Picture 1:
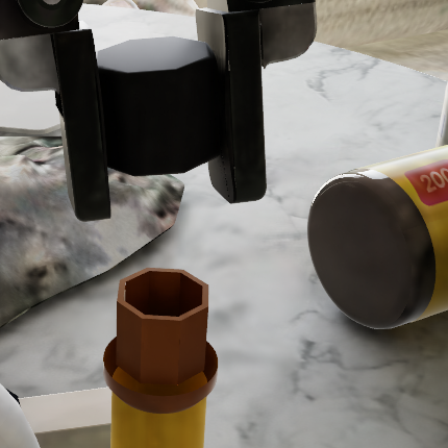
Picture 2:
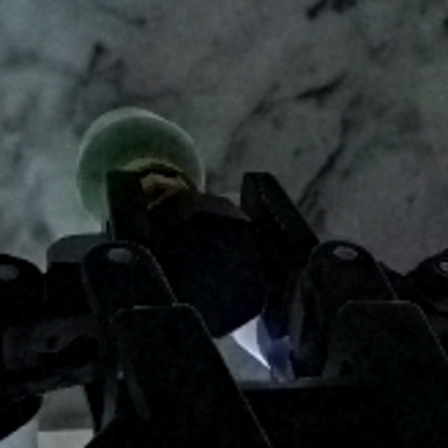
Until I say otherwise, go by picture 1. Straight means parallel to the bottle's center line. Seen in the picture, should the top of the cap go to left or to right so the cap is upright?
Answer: right
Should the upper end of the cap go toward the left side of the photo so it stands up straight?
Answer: No
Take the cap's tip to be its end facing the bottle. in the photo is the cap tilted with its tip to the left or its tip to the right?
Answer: right
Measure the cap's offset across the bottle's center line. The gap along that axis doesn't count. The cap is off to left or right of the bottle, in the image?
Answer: Left
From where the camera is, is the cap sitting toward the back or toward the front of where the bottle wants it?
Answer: front
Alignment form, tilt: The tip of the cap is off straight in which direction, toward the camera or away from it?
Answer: The tip is off straight by 4° toward the camera.
